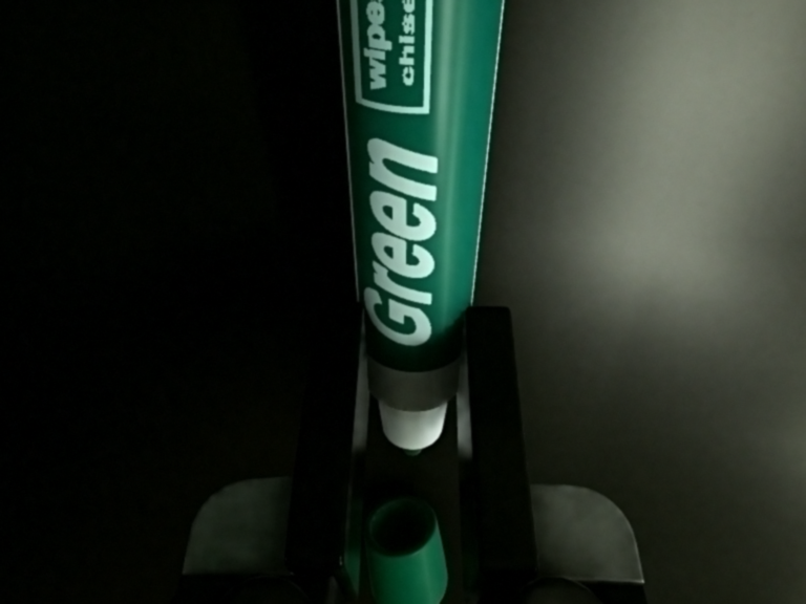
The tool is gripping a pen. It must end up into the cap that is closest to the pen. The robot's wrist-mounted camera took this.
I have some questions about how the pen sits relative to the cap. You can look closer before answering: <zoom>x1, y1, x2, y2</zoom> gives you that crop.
<zoom>240, 180, 640, 580</zoom>
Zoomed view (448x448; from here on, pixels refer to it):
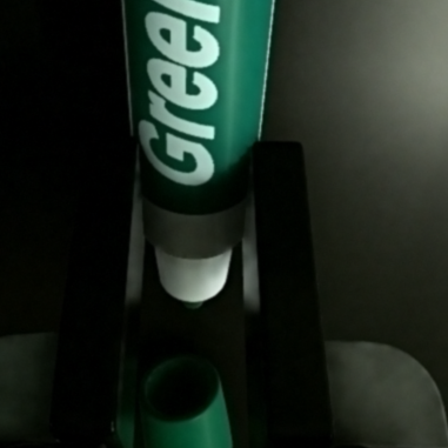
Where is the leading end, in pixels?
(192, 301)
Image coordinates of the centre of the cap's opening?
(178, 385)
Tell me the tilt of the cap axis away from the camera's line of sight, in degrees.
37°
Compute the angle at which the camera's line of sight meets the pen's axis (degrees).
37°
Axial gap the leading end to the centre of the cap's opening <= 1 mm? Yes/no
No
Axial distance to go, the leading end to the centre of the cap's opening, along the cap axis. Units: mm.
25 mm
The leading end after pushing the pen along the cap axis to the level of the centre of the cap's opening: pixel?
(211, 391)
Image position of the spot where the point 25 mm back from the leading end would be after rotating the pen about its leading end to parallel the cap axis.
(167, 188)
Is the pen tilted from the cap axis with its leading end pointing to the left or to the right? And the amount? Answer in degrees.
Left, 8°
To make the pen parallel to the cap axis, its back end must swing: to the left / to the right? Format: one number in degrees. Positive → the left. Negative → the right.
+8
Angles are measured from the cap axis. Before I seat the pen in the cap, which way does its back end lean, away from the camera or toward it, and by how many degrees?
Toward the camera, by 8 degrees.
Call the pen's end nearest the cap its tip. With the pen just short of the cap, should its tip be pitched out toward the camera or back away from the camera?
Out toward the camera
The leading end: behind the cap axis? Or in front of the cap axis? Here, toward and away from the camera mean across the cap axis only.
In front
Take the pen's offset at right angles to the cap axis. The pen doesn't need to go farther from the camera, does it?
Yes, it does.
